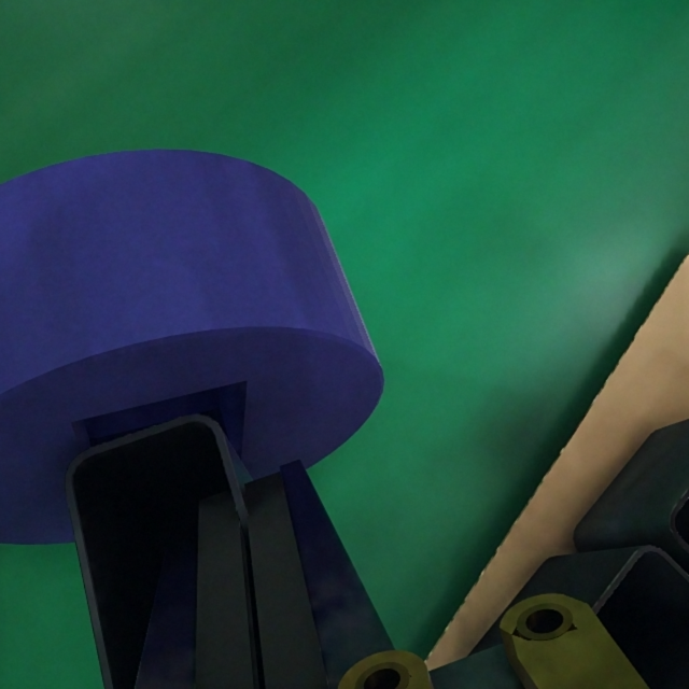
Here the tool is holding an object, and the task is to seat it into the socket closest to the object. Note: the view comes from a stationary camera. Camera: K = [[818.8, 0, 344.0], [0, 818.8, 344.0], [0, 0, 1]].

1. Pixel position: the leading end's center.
x=172, y=469

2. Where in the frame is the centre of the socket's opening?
x=168, y=455

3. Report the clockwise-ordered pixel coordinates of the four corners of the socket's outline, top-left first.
x=70, y=422, x=247, y=380, x=239, y=479, x=105, y=515

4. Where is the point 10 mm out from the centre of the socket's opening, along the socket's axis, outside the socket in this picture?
x=179, y=498

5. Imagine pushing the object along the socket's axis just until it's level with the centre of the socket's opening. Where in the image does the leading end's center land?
x=169, y=460

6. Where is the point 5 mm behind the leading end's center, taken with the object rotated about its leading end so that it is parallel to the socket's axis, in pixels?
x=177, y=490

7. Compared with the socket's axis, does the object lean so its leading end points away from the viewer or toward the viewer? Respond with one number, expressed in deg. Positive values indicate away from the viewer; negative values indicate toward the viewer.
-1

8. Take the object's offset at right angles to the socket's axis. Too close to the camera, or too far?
Too far.

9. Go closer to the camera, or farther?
Closer.

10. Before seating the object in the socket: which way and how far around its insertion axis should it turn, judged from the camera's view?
clockwise 12°

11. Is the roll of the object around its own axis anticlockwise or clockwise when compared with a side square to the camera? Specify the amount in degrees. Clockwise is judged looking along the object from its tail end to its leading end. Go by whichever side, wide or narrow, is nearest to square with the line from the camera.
anticlockwise, 10°
